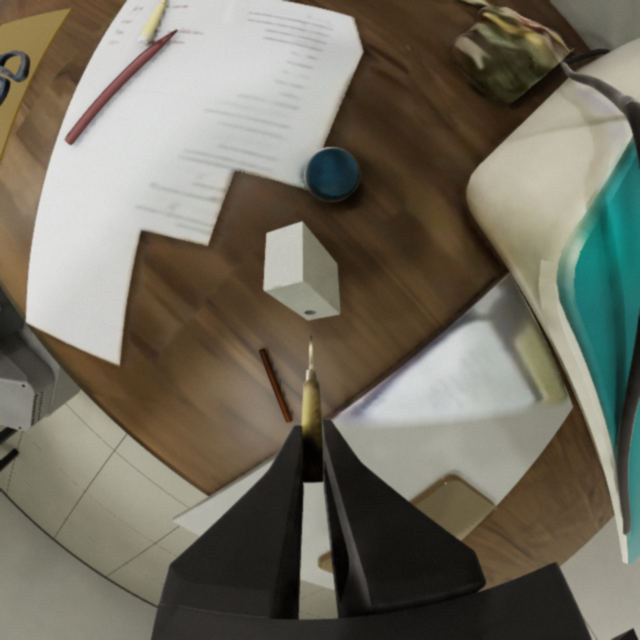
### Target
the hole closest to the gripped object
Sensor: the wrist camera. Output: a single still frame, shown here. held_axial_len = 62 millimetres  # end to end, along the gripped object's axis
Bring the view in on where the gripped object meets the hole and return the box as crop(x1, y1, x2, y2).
crop(230, 250, 390, 410)
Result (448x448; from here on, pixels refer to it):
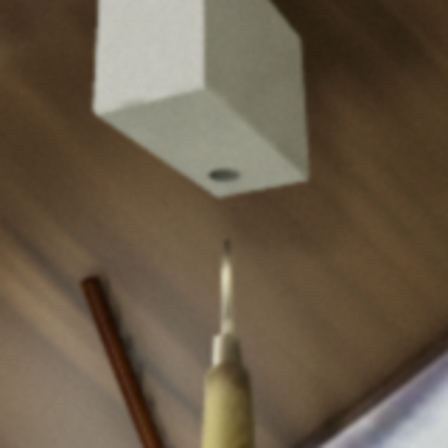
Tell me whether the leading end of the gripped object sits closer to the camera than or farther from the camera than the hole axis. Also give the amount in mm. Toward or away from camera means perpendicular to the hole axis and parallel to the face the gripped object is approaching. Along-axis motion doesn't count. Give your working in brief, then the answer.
Leading end at [226, 238], hole at [224, 175]
Gap along the axis ≈ 13.2 mm
Pushed straight in, it lands at [224, 159]
Its miss has a component of 15.8 px closer to the camera
Scale that way ≈ 2.3 px/mm
Offset = 15.8 / 2.3 = 6.9 mm
Final answer: 6.9 mm closer
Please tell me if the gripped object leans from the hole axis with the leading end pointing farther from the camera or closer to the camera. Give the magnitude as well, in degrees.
11° farther
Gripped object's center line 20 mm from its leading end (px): [228, 360]
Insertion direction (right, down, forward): [-0.03, -0.94, 0.34]
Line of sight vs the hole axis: 68°
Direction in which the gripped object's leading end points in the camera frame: [-0.03, -0.85, 0.52]
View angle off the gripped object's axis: 61°
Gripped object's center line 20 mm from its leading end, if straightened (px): [229, 366]
